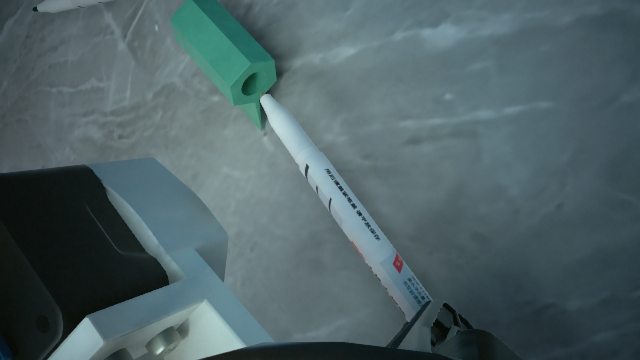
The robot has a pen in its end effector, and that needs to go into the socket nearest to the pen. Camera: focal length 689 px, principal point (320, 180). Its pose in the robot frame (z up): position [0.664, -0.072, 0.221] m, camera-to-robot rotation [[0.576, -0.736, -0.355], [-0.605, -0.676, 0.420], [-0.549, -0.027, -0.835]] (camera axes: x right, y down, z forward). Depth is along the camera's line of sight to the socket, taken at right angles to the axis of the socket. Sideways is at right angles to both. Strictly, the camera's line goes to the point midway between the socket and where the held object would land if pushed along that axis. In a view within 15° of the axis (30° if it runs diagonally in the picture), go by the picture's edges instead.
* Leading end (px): (261, 93)
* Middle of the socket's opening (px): (254, 83)
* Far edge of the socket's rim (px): (259, 89)
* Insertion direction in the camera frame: [-0.61, -0.68, 0.42]
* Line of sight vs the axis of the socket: 56°
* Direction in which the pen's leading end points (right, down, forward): [-0.55, -0.76, 0.34]
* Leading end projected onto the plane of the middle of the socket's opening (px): (250, 81)
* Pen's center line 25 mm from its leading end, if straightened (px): (302, 138)
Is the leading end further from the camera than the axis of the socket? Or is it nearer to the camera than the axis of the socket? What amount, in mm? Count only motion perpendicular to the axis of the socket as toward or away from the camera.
2.7 mm nearer
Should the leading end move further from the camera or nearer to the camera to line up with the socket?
Further
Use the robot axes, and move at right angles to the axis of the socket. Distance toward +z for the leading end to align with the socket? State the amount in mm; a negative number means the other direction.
-2.6
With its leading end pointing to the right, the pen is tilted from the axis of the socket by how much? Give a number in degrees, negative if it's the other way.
+6
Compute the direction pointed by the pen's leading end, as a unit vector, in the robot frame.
[0.12, 0.99, 0.04]
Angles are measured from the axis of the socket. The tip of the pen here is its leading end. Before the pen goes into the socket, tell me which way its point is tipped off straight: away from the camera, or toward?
Toward
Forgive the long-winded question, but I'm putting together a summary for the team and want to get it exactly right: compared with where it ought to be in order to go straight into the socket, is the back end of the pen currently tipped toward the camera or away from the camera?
Away
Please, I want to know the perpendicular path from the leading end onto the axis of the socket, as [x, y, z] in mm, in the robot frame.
[-0.6, 0.0, -2.6]
